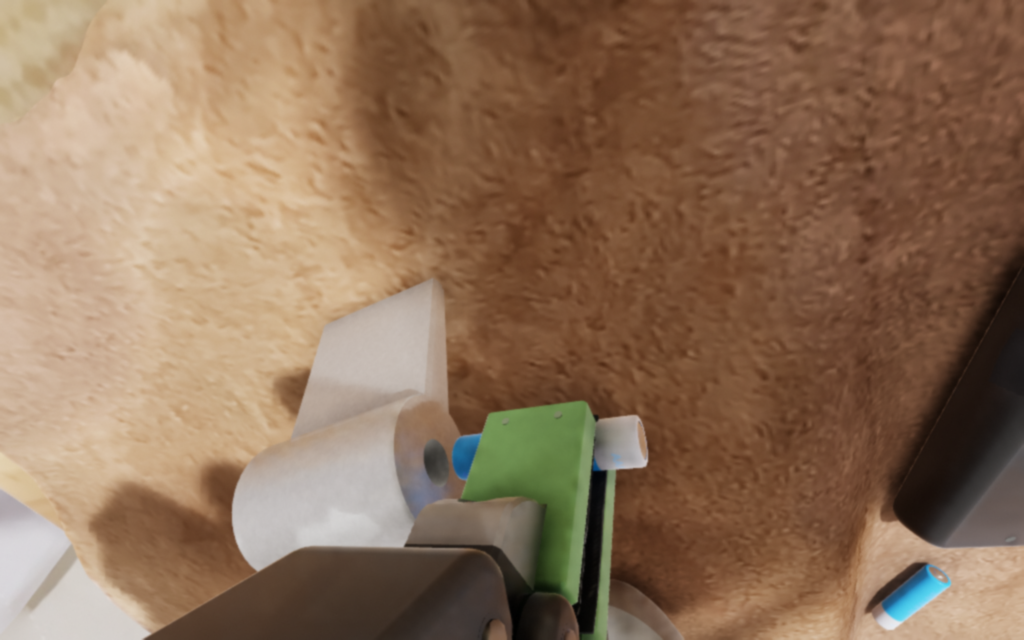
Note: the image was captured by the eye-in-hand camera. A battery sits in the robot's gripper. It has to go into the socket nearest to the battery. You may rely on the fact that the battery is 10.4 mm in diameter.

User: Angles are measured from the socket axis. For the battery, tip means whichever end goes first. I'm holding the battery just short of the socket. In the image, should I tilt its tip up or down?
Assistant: Down
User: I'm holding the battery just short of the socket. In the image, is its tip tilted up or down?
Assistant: Up
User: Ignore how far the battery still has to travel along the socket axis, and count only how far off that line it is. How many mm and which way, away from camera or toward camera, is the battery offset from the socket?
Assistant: 4 mm away from the camera.
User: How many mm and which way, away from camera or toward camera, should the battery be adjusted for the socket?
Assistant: 4 mm toward the camera.
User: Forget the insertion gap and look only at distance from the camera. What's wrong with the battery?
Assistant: Too far from the camera.
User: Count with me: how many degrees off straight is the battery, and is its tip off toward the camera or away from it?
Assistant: 6 degrees, away from the camera.
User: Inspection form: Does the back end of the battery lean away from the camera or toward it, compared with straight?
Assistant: The back end leans 6° toward the camera.
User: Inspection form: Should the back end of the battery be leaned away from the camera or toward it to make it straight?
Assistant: The back end should be leaned 6° away from the camera.
